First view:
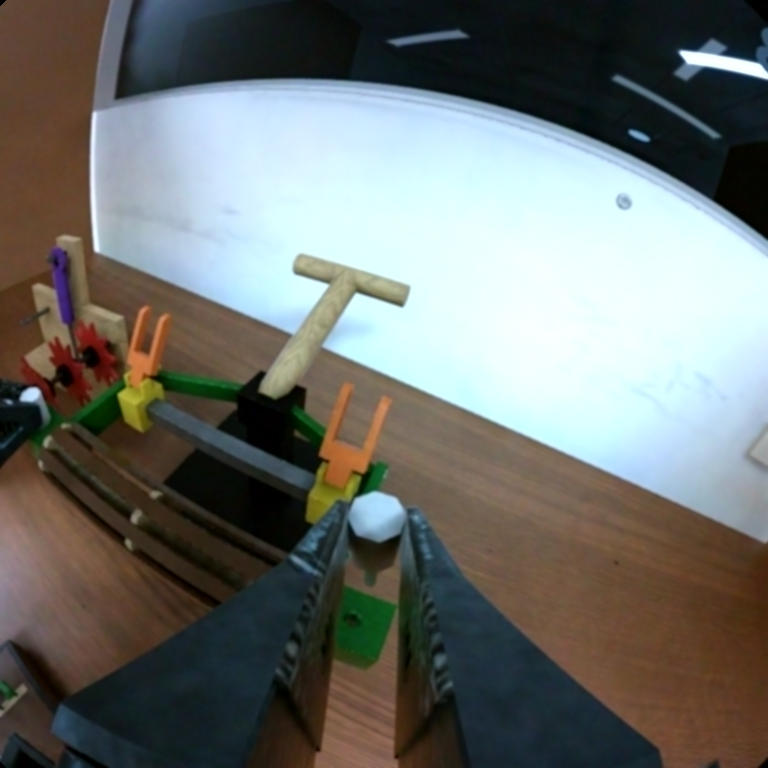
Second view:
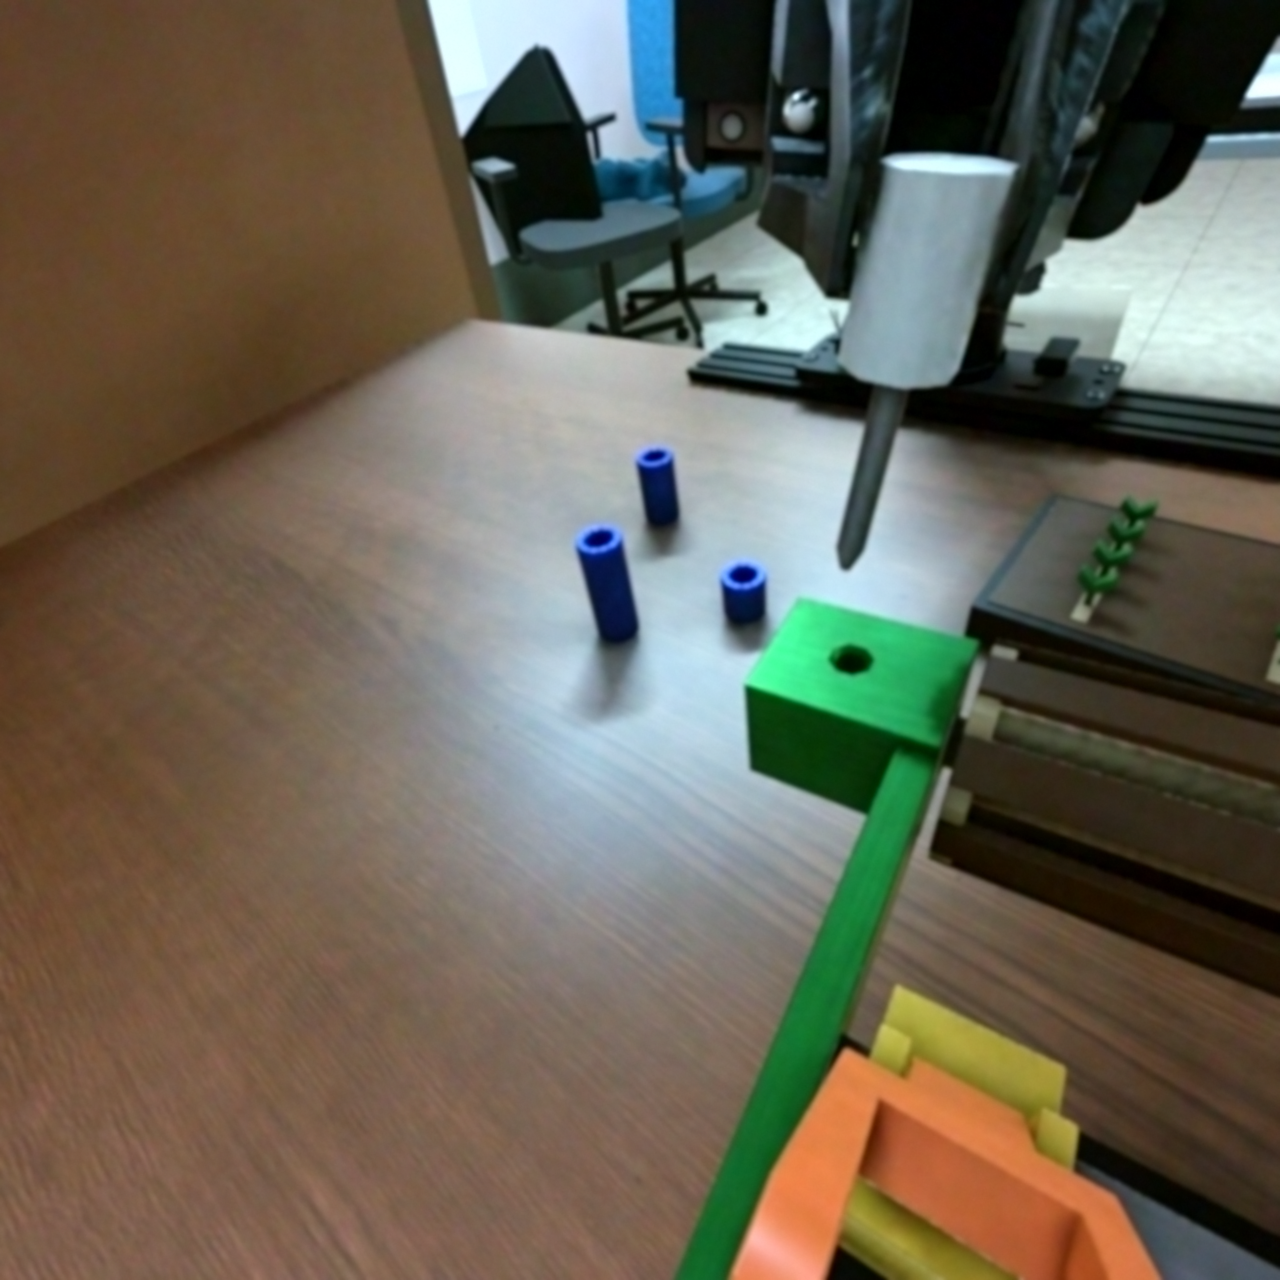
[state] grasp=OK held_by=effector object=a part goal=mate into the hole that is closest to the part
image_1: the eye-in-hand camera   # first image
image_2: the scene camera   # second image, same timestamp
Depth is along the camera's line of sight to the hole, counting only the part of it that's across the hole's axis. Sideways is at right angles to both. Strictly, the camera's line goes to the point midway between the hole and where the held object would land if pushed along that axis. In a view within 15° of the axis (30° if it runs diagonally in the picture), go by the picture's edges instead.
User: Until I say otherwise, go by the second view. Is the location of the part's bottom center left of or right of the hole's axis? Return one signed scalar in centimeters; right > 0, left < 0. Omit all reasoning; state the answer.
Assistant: -0.22
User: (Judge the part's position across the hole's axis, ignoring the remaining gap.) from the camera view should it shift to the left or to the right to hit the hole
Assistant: to the right
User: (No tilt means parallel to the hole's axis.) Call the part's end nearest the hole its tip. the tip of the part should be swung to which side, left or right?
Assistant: right
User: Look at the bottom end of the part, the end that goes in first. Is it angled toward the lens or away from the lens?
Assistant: toward
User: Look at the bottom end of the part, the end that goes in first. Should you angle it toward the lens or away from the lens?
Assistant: away
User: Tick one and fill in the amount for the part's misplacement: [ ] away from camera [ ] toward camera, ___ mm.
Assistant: Toward camera, 5.8 mm
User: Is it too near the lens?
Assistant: Yes
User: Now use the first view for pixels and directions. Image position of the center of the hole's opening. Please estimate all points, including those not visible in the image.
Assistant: (352, 619)
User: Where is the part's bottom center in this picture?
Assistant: (369, 585)
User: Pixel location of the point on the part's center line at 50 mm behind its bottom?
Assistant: (376, 523)
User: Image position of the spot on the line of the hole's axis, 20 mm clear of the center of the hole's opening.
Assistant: (360, 604)
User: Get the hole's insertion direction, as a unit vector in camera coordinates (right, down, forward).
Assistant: [-0.21, 0.79, 0.57]
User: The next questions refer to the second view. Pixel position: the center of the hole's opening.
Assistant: (850, 659)
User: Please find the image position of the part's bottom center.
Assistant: (845, 569)
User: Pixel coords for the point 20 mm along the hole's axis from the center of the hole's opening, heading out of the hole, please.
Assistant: (858, 577)
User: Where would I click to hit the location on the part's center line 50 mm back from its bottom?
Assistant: (938, 205)
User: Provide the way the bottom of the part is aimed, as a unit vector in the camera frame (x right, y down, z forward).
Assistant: [-0.01, 0.75, 0.66]
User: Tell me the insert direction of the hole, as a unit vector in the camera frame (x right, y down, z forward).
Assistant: [0.15, 0.72, 0.68]
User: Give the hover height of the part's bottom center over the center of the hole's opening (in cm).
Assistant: 2.62 cm
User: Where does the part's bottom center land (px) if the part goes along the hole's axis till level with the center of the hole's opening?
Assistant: (837, 680)
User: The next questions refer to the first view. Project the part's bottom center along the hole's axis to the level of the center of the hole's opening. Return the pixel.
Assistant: (358, 607)
